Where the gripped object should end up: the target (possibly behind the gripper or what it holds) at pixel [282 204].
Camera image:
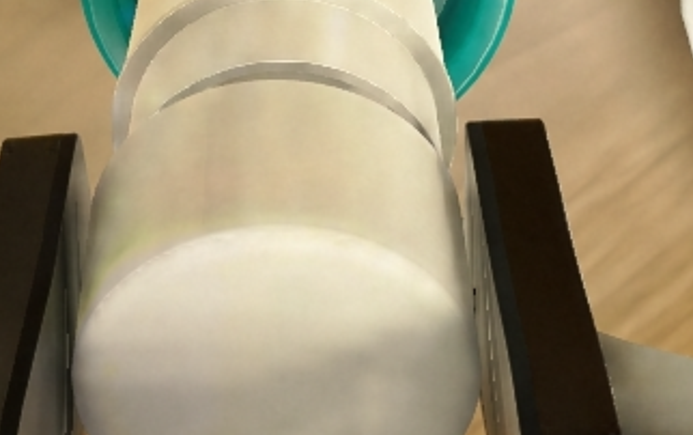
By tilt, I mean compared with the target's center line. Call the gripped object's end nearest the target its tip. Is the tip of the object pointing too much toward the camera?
Yes
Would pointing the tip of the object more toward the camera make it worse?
Yes
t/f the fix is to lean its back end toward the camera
true
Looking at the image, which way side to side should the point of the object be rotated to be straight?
Right
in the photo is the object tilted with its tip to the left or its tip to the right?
left
